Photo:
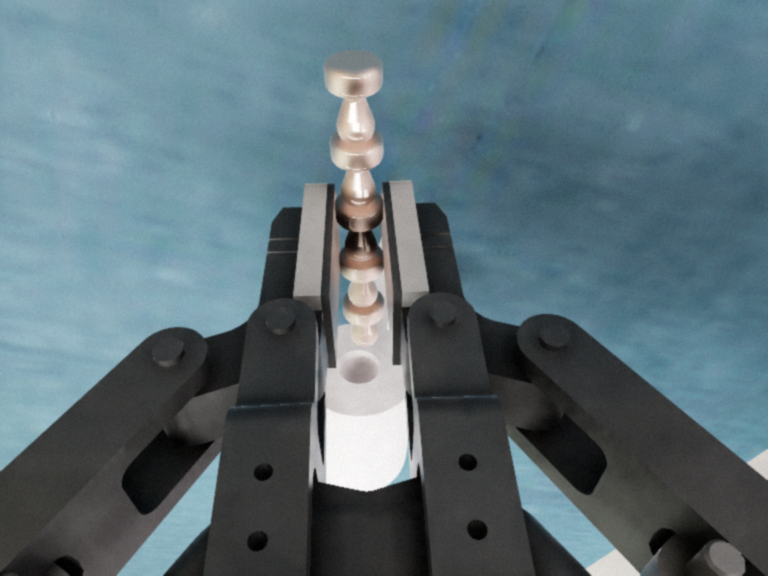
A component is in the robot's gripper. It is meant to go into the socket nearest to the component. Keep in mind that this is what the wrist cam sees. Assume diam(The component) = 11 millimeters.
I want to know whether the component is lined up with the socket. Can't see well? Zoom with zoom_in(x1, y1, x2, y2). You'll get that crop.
zoom_in(270, 220, 470, 420)
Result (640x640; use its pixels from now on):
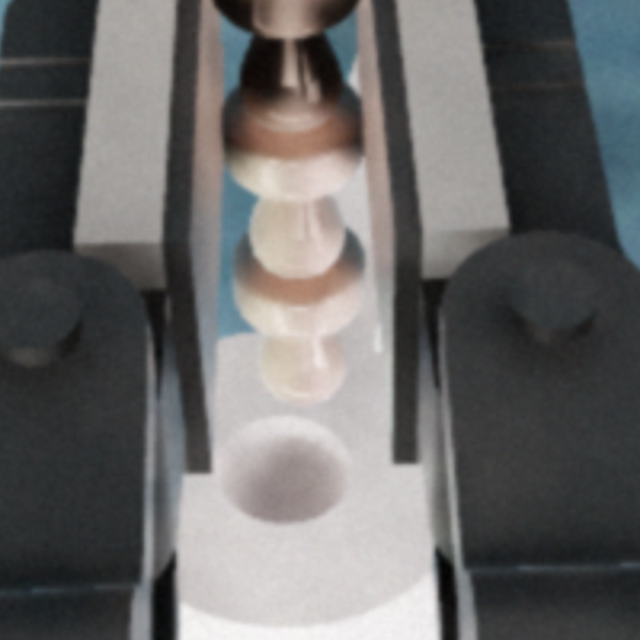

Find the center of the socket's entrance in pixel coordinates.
[284, 468]

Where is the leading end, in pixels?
[303, 381]

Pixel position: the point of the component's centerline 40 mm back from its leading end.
[288, 27]

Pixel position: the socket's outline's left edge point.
[216, 466]

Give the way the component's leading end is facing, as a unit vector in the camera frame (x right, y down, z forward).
[0.00, 0.70, 0.71]

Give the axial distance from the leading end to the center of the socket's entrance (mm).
10 mm

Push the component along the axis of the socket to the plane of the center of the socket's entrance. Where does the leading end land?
[300, 451]

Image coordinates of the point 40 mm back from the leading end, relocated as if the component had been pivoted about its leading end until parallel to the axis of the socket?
[318, 23]

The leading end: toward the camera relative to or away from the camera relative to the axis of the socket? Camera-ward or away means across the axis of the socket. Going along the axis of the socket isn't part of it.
Away

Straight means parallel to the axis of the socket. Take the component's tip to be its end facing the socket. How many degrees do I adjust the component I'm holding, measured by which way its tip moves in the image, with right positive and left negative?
-3°

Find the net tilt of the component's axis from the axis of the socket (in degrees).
3°
